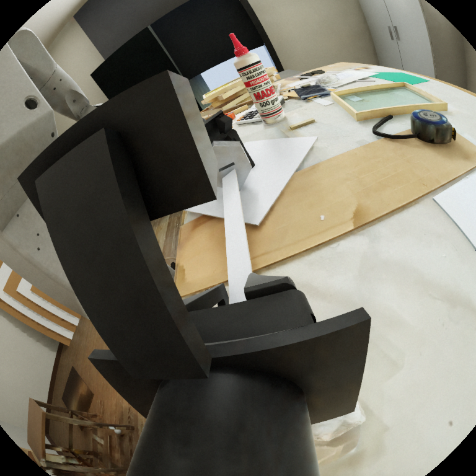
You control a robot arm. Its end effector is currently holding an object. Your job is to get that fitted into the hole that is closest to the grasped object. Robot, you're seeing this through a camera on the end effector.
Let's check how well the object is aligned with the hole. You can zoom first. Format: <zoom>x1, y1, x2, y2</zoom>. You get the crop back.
<zoom>190, 140, 290, 240</zoom>
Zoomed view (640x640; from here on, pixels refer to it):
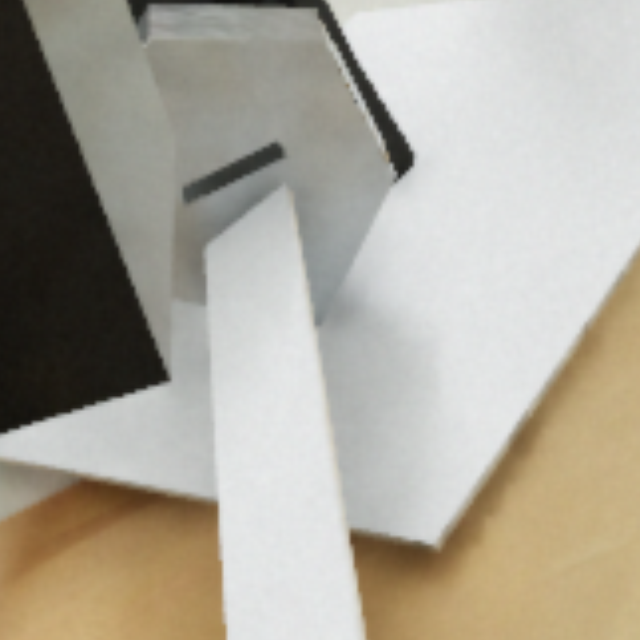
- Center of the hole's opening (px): (230, 173)
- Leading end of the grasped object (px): (247, 219)
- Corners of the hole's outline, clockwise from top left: (174, 191), (278, 140), (287, 156), (183, 206)
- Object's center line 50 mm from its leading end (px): (260, 342)
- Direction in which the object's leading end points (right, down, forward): [-0.09, -0.72, 0.69]
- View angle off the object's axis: 28.6°
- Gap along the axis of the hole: 3.2 mm
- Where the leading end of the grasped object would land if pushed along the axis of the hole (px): (246, 212)
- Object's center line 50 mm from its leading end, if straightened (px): (264, 339)

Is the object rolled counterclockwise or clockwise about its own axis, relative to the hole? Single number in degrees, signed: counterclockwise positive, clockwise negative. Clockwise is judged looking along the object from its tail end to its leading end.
14.6

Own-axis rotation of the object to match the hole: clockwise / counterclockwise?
Clockwise

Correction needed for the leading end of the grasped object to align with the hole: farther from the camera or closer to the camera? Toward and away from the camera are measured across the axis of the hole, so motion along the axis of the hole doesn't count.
Closer
